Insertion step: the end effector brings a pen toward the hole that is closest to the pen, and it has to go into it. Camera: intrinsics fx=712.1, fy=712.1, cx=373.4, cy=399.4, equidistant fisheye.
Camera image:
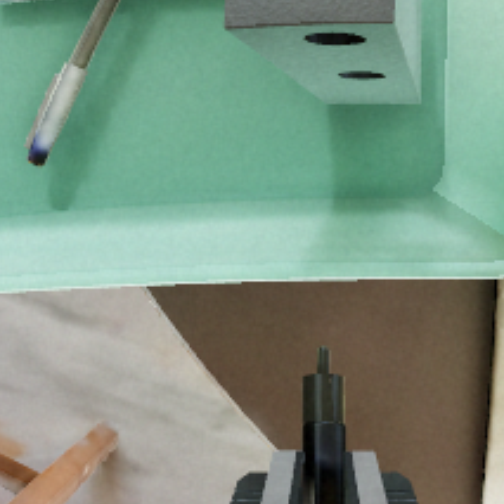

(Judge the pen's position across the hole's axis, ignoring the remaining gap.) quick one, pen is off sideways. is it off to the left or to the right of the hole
to the left

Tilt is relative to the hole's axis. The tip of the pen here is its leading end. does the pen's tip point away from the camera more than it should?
yes

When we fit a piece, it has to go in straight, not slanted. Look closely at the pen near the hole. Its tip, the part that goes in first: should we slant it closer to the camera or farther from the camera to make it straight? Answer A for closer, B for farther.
A

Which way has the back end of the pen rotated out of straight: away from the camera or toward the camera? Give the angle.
Toward the camera, 25°
